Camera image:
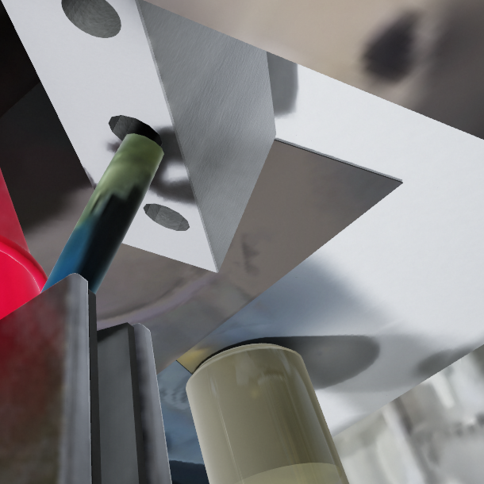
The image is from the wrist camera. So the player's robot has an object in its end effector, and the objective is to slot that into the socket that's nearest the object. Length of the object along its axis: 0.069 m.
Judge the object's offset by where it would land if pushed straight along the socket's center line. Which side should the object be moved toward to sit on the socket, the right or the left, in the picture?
left
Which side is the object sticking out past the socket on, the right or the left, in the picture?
right
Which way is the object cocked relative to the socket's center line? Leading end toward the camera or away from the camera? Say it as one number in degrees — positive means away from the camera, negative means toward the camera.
-3
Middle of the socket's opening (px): [135, 133]
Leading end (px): [144, 145]
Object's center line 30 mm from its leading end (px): [83, 262]
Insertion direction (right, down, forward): [0.43, -0.79, 0.44]
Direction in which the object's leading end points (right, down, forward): [0.44, -0.81, 0.39]
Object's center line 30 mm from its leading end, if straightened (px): [85, 260]
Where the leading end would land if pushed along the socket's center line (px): [147, 140]
